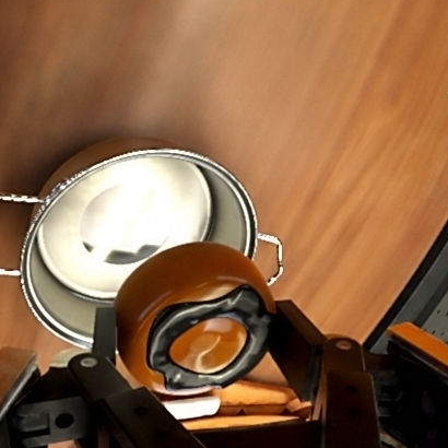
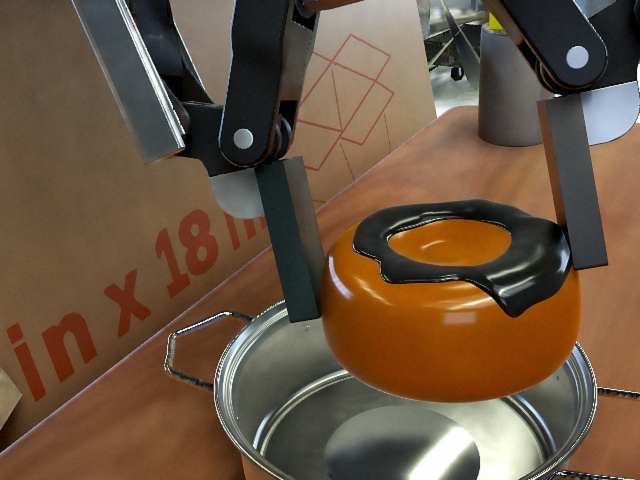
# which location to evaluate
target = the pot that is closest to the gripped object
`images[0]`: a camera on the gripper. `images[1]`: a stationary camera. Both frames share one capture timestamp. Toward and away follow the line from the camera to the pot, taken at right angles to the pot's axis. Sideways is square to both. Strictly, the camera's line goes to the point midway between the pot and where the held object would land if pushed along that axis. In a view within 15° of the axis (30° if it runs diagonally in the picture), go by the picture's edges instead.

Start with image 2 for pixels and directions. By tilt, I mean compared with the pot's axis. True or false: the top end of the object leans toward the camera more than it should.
False

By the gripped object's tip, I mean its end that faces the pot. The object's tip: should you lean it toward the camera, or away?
away

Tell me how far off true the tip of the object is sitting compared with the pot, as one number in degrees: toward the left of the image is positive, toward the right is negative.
-2.4°

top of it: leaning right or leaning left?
left

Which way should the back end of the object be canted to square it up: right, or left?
It should be canted right.

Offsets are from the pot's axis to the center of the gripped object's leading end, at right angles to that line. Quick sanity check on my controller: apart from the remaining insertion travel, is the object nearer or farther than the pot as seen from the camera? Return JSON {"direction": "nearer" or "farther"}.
{"direction": "nearer"}

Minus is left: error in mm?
12.2 mm

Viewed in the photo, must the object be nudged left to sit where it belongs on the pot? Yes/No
Yes
